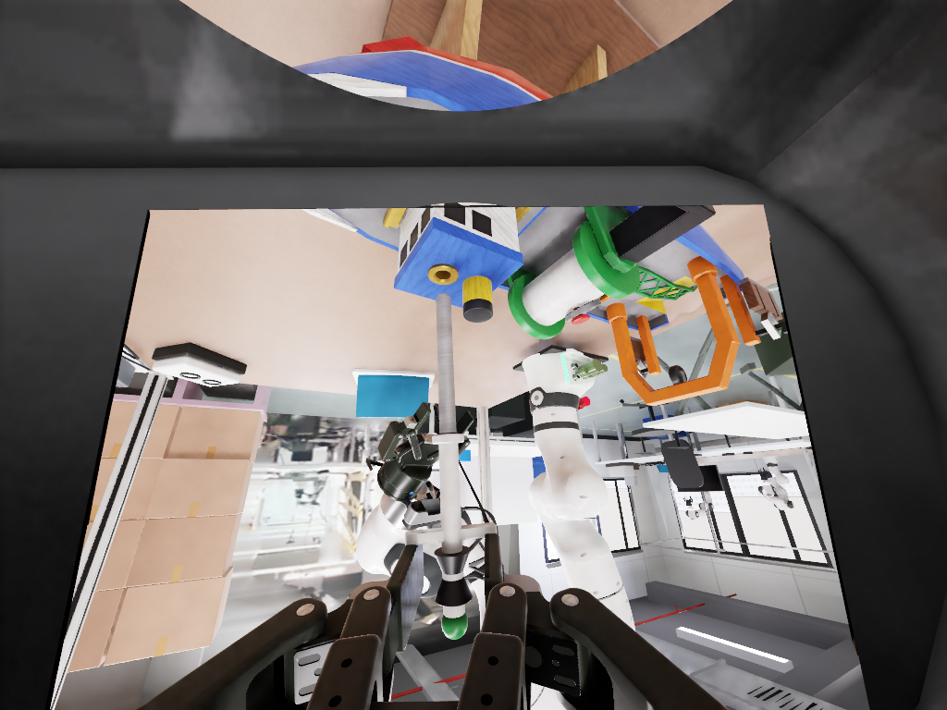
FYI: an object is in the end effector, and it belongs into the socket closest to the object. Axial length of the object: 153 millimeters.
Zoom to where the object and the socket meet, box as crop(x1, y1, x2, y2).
crop(400, 240, 500, 340)
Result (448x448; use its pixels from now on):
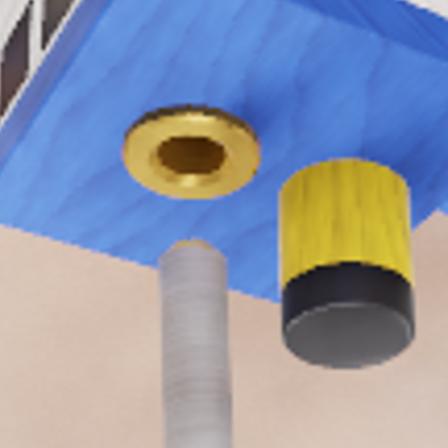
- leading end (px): (191, 247)
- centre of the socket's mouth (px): (191, 161)
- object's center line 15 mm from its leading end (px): (196, 365)
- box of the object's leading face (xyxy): [160, 233, 223, 260]
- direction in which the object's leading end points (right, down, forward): [-0.06, -0.96, 0.26]
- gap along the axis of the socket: 0.013 m
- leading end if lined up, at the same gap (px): (190, 254)
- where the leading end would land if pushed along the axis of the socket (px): (192, 154)
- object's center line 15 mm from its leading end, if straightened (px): (190, 358)
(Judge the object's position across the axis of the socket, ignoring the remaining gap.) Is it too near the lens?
Yes
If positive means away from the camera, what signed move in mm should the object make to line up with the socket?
+2 mm
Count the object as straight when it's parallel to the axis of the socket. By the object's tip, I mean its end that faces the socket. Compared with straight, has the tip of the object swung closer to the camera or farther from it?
closer
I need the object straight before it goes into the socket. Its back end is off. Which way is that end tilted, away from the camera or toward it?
Away from the camera.
